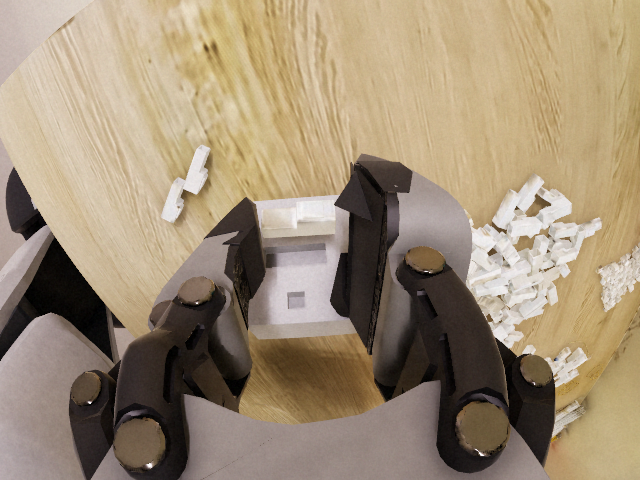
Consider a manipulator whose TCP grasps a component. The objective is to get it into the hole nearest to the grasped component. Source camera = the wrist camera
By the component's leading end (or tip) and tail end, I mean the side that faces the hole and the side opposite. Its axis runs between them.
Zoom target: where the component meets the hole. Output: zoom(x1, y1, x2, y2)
zoom(230, 180, 370, 320)
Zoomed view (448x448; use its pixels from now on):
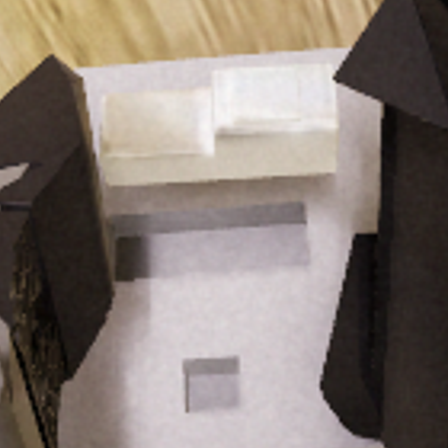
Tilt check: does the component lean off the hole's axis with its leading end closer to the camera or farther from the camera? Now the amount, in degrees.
0 degrees
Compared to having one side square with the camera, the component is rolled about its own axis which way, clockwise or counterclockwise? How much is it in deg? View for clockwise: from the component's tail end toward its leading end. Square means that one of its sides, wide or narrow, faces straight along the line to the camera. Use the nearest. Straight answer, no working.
Clockwise, 4 degrees
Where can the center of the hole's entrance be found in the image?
[206, 241]
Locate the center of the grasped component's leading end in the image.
[220, 147]
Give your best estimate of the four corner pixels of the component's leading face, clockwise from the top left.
[109, 122], [330, 109], [337, 174], [107, 188]
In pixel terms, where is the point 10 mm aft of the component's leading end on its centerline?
[214, 95]
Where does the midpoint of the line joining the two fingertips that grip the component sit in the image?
[218, 122]
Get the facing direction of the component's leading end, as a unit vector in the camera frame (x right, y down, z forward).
[0.01, 0.51, 0.86]
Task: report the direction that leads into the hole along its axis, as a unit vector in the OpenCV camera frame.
[0.03, 0.50, 0.86]
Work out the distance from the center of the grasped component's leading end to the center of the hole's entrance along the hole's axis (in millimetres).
21 mm
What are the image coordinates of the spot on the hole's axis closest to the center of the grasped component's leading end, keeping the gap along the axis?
[187, 154]
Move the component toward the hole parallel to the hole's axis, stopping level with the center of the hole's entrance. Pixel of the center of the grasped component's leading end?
[235, 235]
